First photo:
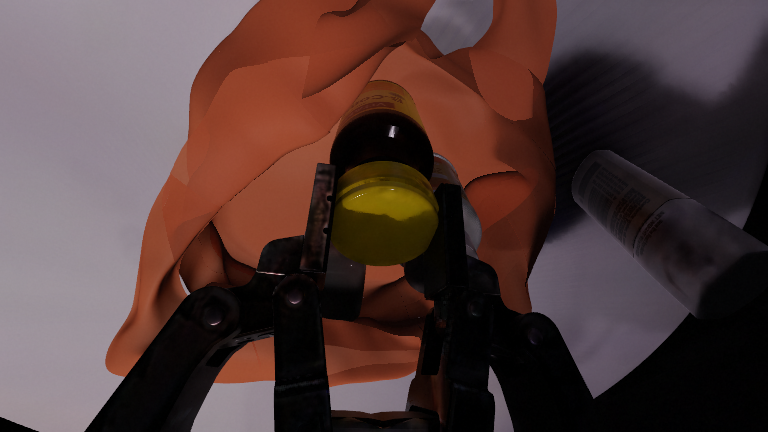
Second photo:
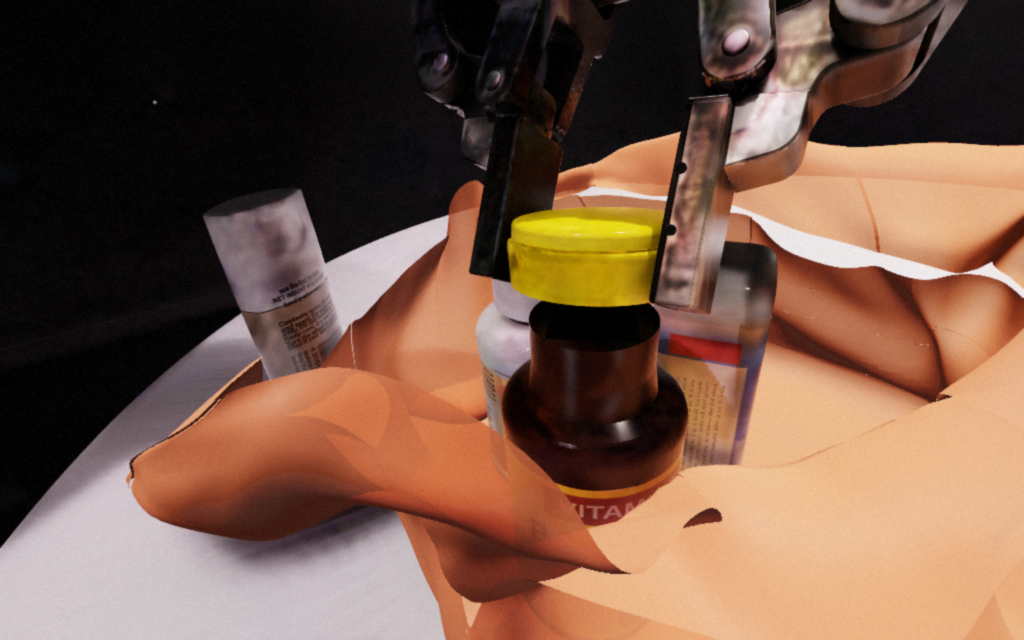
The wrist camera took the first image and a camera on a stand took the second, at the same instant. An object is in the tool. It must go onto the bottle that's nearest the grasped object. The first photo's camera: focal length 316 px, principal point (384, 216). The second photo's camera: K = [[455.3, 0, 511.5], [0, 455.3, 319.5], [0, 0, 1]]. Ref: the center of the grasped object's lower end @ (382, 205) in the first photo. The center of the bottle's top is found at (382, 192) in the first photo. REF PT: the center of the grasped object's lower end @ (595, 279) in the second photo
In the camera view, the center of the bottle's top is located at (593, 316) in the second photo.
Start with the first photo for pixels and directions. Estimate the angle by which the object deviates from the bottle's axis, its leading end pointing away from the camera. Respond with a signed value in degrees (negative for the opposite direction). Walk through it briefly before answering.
If it were straight, the object would be seen about 31° from end-on
It's seen about 40° from end-on
Its tail end leans 40 - 31 = 9° away from the camera, so its leading end points towards the camera
So: -9
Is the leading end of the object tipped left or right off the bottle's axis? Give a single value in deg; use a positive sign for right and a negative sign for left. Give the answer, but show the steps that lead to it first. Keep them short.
Leading end at (382, 205)
10 mm back along its center line: (383, 223)
If it were straight, that would be at (382, 220)
The difference has a component of 0.7 px right
At about 2.81 px/mm, that's 0.7 / 2.81 = 0.2 mm
Its tail end leans asin(0.2 / 10) = 1° that way, so its leading end points left
So: -1
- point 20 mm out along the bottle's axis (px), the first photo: (383, 219)
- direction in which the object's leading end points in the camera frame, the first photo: [-0.05, -0.67, 0.74]
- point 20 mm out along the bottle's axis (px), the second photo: (594, 238)
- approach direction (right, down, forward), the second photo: [0.07, 0.87, 0.49]
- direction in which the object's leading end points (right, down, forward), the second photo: [0.04, 0.94, 0.35]
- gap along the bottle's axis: 9.9 mm
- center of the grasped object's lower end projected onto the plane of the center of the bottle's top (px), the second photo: (594, 316)
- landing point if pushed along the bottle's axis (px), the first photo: (381, 193)
